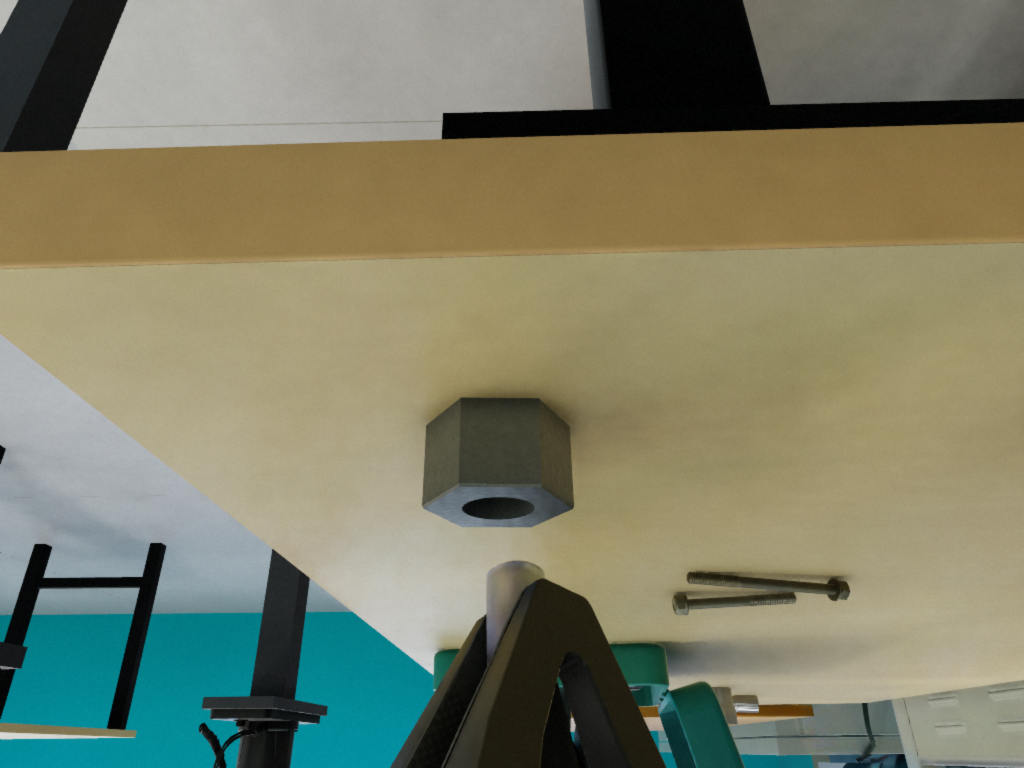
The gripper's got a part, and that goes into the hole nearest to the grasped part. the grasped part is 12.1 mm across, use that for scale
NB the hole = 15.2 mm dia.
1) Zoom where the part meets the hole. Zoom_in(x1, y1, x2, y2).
zoom_in(410, 450, 610, 650)
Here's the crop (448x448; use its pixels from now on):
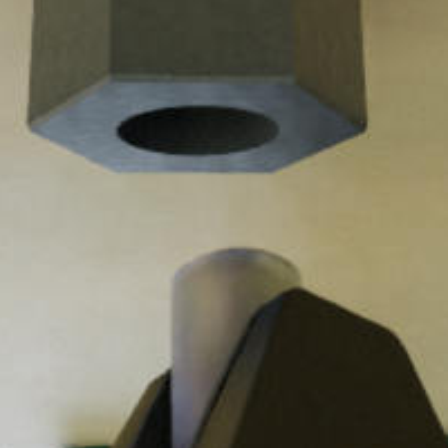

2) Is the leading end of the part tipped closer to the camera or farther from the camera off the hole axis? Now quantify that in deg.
17 deg farther

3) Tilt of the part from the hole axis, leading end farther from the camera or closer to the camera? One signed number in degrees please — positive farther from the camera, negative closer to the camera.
17

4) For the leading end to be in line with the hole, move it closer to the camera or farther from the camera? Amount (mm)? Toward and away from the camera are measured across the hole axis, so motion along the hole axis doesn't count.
5 mm closer

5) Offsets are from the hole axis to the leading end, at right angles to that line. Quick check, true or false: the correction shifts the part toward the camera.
True
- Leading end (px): [235, 278]
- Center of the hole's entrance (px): [198, 131]
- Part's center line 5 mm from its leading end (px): [238, 328]
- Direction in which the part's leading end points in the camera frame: [-0.04, -0.70, 0.71]
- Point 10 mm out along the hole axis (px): [198, 238]
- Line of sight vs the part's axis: 60 deg
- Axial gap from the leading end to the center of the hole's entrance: 13 mm
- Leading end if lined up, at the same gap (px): [198, 267]
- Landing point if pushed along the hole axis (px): [234, 146]
